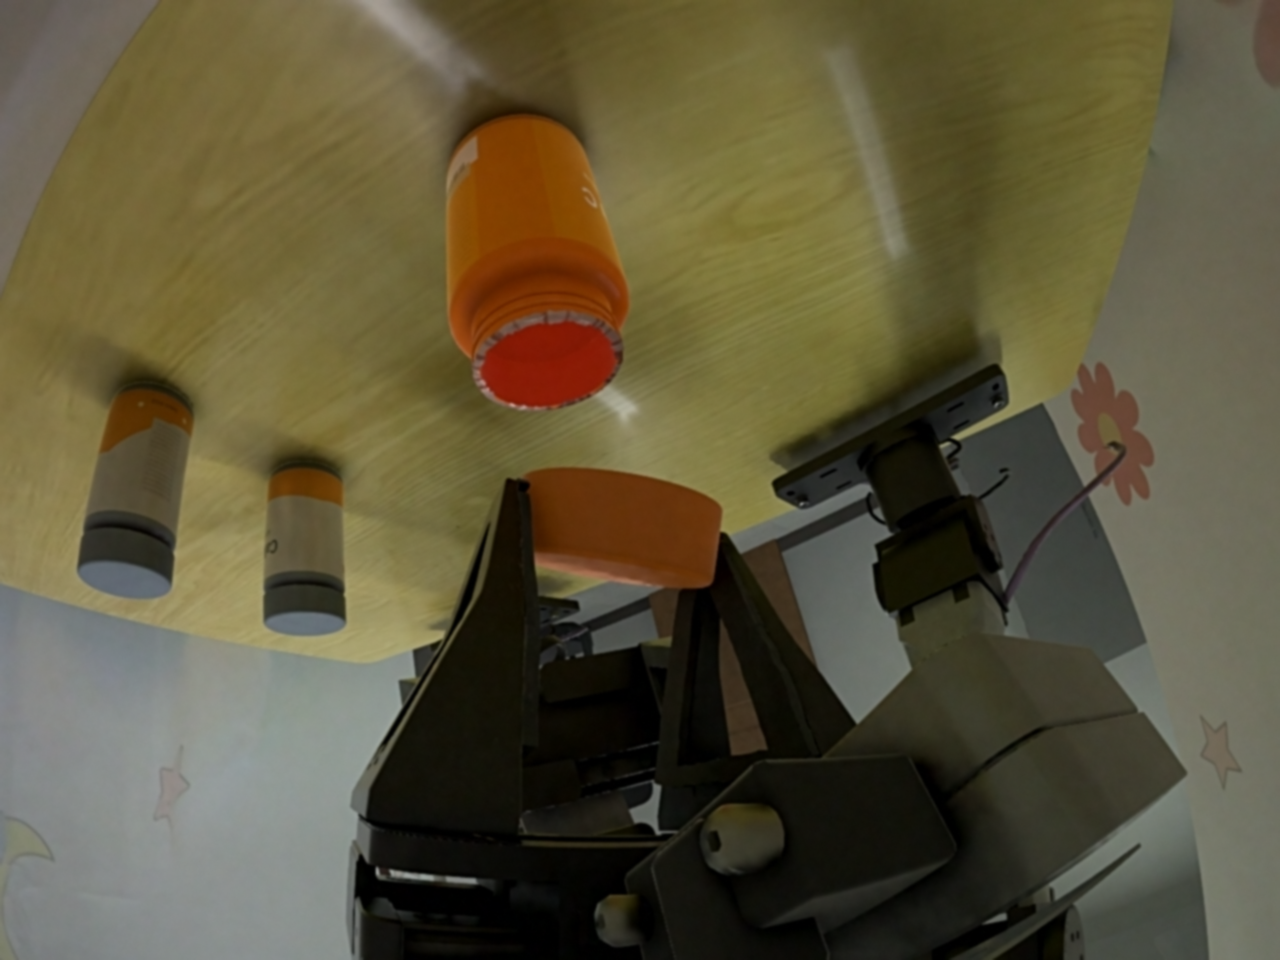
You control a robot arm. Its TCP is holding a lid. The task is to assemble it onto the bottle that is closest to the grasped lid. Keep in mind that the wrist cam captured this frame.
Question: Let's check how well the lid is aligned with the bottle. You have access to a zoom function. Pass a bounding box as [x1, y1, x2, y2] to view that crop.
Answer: [350, 230, 720, 600]
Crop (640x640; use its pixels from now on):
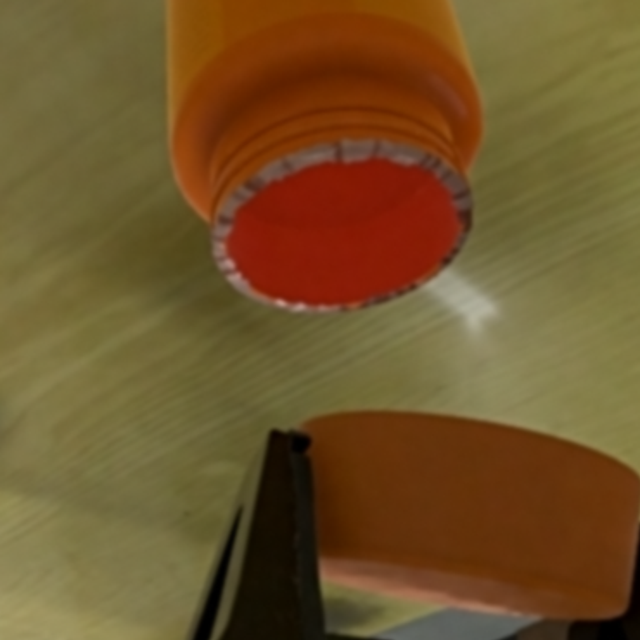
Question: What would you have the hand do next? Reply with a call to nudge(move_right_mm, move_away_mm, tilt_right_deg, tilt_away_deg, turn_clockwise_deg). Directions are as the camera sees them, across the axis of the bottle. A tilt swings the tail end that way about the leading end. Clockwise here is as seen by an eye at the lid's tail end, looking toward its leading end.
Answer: nudge(-10.8, -10.5, 21, -12, 0)
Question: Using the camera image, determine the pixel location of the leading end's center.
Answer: (469, 464)
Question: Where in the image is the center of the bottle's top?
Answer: (346, 237)
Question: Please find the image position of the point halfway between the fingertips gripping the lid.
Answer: (460, 506)
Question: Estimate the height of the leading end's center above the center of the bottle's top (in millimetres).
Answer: 36.3 mm
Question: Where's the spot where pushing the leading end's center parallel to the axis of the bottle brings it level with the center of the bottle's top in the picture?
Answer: (422, 263)
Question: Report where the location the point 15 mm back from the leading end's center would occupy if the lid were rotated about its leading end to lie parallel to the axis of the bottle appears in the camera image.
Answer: (492, 560)
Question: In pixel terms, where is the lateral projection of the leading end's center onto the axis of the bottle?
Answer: (385, 448)
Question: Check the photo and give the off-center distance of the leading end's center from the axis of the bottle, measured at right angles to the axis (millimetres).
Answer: 15.1 mm
